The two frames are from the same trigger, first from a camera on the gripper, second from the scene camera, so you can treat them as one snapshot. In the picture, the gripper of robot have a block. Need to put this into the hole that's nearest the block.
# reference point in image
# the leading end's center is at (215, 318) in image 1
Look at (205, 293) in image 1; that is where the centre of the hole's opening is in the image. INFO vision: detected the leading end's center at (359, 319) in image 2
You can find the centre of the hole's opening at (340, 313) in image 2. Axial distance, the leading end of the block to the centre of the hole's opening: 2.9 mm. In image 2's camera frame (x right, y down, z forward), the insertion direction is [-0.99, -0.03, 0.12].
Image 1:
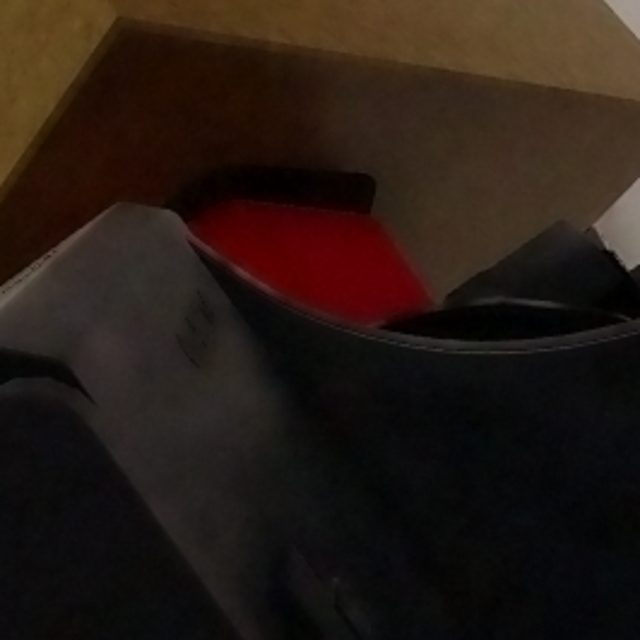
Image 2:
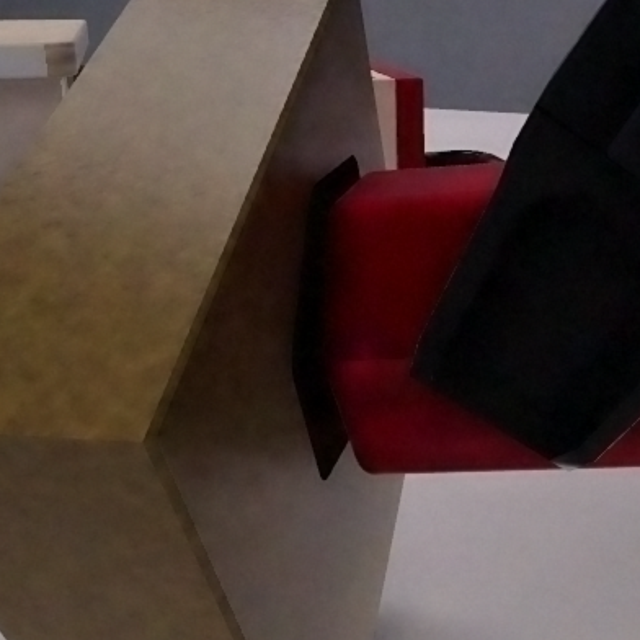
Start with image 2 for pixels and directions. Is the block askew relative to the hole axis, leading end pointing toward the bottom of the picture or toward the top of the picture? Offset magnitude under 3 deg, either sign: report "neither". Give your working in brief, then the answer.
Leading end at (359, 319)
10 mm back along its center line: (429, 316)
If it were straight, that would be at (430, 322)
The difference has a component of 6.3 px toward the top of the picture
At about 7.19 px/mm, that's 6.3 / 7.19 = 0.9 mm
Its back end leans asin(0.9 / 10) = 5° that way, so its leading end points toward the bottom of the picture
Answer: down

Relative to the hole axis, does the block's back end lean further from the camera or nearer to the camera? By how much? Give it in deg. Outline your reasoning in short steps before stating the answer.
Leading end at (359, 319)
10 mm back along its center line: (429, 316)
If it were straight, that would be at (430, 322)
The difference has a component of 0.2 px nearer to the camera
At about 1.19 px/mm, that's 0.2 / 1.19 = 0.2 mm
Its back end leans asin(0.2 / 10) = 1° that way, so its leading end points further from the camera
Answer: nearer, 1 deg

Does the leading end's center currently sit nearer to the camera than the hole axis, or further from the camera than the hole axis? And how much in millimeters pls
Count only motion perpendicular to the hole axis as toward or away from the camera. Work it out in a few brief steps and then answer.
Image 2: leading end at (359, 319), hole at (340, 313)
Image 1: leading end at (215, 318), hole at (205, 293)
Let g be the gap along the axis, d the offset away from image 2's camera, and s the offset downward in image 2
s ≈ 0.8 mm
In image 2 it looks 2.7 mm out along the axis: 0.97 g + 0.25 d = 2.7
In image 1 it looks -0.5 mm across the axis (right is positive): 0.99 d - 0.14 s = -0.5
Solving: g = 2.9 mm, d = -0.4 mm
Answer: nearer, 0.4 mm
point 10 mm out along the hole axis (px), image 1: (246, 364)
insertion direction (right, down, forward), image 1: [-0.42, -0.69, 0.59]
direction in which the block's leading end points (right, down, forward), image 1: [-0.39, -0.64, 0.66]
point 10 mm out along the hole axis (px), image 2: (410, 315)
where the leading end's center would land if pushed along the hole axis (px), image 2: (339, 318)
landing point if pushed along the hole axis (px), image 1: (203, 297)
